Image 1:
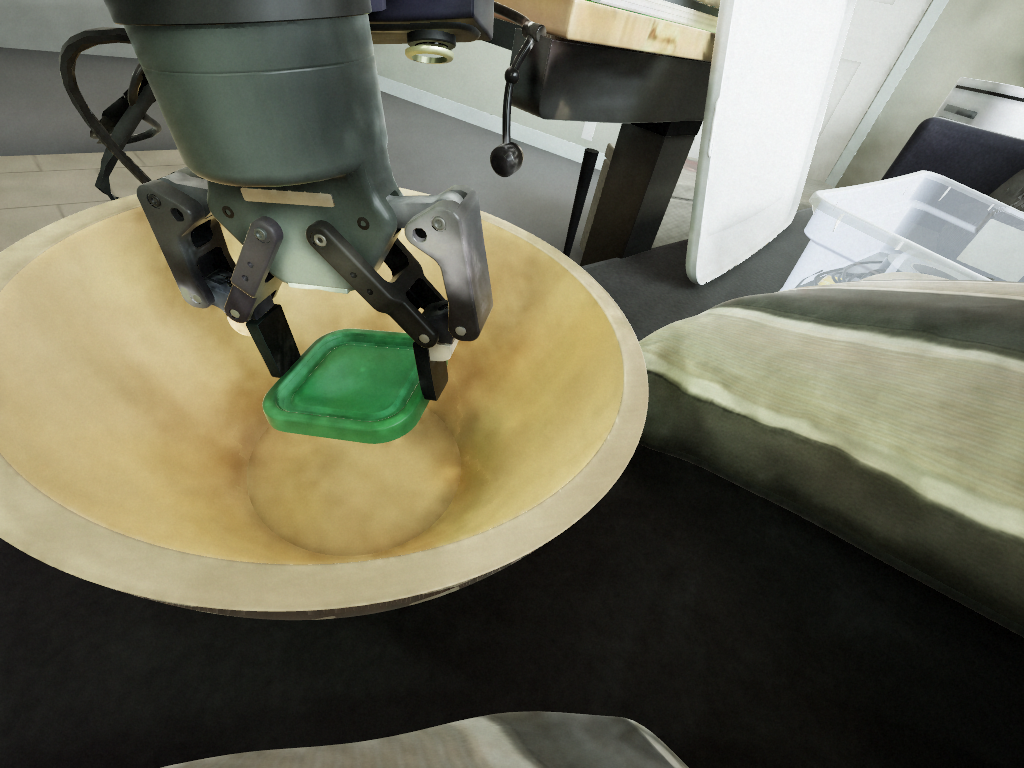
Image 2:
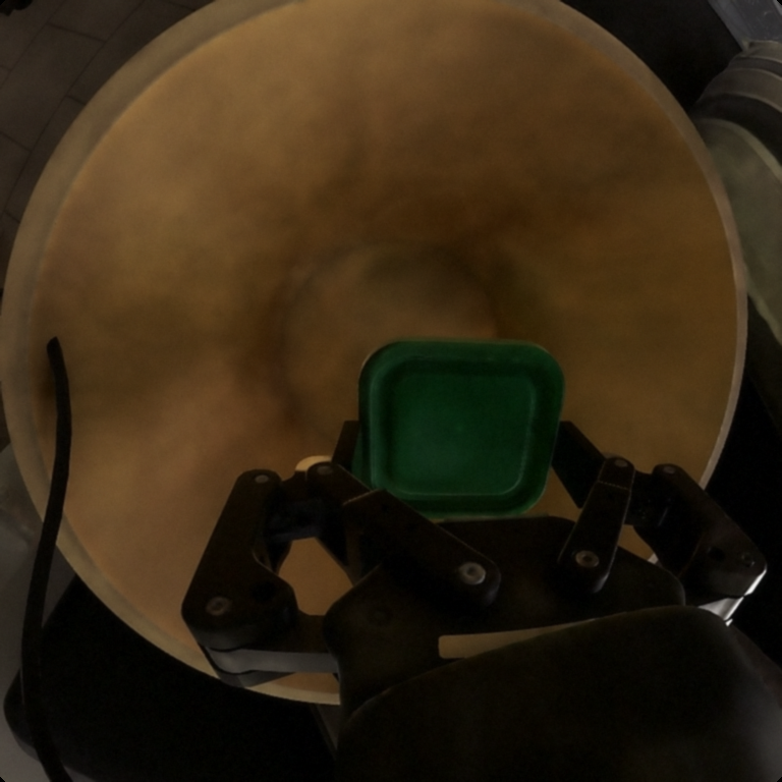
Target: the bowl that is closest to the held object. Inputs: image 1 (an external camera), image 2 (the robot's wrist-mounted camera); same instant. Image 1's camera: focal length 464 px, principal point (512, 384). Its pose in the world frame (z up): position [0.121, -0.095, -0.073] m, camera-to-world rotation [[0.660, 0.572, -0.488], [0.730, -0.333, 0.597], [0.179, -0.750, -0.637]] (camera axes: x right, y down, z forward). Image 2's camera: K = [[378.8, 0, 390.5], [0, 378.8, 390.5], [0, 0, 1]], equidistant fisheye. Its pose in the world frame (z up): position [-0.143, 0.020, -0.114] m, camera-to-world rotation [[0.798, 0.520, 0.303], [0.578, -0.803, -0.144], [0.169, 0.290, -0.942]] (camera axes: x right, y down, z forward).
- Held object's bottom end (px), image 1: (362, 385)
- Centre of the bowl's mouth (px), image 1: (364, 383)
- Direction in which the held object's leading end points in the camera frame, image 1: [0.05, 0.76, 0.64]
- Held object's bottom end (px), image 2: (458, 432)
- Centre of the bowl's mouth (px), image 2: (440, 396)
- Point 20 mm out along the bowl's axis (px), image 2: (455, 412)
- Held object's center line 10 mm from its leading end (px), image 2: (461, 442)
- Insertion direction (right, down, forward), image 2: [-0.17, -0.29, 0.94]
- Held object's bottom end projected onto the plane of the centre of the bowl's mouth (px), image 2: (450, 422)
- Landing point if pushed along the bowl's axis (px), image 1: (363, 399)
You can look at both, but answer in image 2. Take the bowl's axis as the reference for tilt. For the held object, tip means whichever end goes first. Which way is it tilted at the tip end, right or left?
right
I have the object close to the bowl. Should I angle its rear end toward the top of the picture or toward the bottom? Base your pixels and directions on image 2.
Top
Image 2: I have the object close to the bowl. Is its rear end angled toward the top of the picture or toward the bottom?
Bottom
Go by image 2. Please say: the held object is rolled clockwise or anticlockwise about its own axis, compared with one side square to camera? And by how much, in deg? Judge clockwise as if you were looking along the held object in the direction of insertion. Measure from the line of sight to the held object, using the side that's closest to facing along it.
17° clockwise
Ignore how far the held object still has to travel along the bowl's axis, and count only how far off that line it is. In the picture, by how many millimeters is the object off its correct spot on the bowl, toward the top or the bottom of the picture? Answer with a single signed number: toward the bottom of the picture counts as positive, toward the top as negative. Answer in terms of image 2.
+13 mm
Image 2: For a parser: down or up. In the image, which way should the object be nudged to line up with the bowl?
up
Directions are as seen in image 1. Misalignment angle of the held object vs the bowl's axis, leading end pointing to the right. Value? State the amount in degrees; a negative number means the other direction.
13
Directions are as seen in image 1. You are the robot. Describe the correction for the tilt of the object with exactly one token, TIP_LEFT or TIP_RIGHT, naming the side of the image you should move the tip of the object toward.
TIP_LEFT
